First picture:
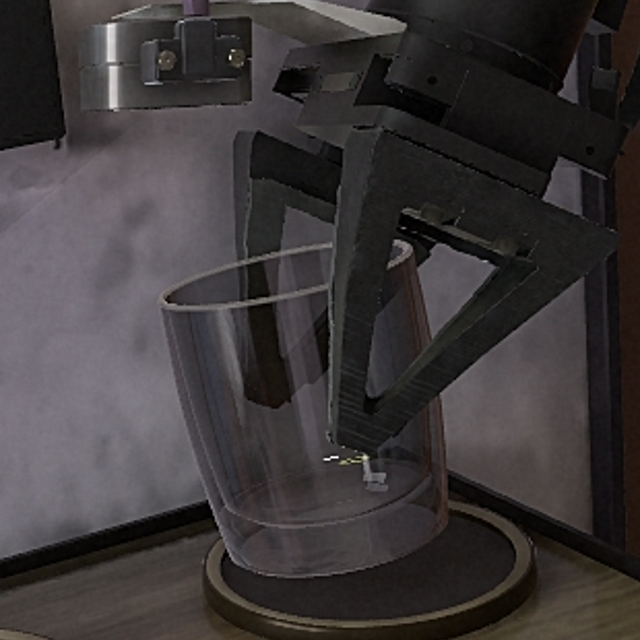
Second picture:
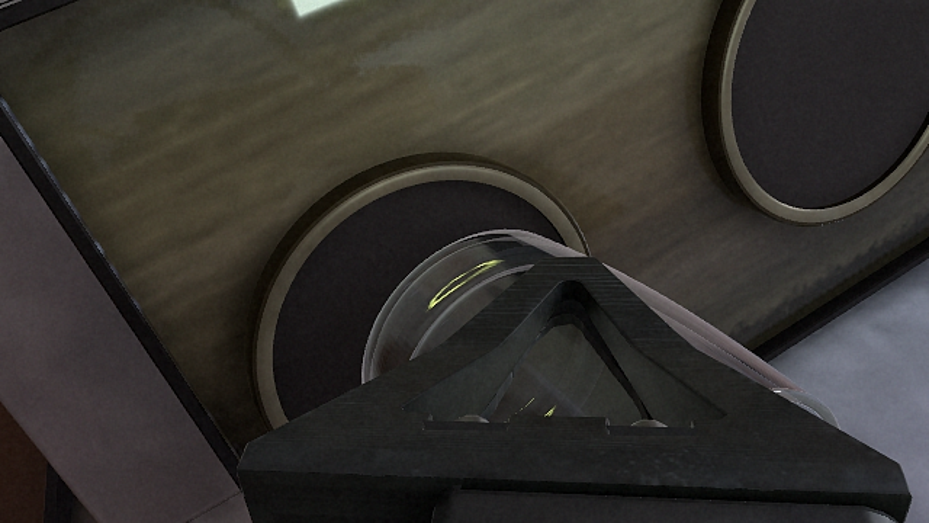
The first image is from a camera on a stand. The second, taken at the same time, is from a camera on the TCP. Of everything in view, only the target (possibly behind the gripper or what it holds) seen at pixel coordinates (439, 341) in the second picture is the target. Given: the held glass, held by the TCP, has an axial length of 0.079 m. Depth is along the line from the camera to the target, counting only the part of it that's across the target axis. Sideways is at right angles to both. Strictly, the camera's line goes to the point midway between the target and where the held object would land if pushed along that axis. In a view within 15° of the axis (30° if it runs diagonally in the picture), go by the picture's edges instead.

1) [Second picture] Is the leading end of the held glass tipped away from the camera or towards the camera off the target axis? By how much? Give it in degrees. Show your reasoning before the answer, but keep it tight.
If it were straight, the held glass would be seen about 36° from end-on
It's seen about 44° from end-on
Its tail end leans 44 - 36 = 8° away from the camera, so its leading end points towards the camera
=> towards, 8°
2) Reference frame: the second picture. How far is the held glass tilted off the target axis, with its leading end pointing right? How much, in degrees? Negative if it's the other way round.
-1
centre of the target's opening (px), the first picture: (364, 554)
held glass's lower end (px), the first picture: (338, 538)
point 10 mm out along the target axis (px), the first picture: (362, 521)
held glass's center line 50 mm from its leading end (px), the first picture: (303, 370)
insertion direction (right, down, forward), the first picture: [0.14, 0.95, 0.29]
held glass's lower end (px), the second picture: (476, 342)
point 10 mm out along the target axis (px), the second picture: (454, 358)
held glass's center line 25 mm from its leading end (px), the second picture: (531, 398)
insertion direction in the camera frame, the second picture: [-0.40, -0.34, 0.85]
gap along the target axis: 6.3 mm
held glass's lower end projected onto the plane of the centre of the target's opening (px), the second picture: (465, 332)
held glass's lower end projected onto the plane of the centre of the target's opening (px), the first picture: (339, 558)
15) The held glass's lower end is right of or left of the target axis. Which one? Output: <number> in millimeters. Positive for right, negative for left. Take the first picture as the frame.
-7.0
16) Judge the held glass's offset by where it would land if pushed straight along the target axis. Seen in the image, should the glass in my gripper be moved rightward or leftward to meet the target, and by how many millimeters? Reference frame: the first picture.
Rightward, 7.0 mm
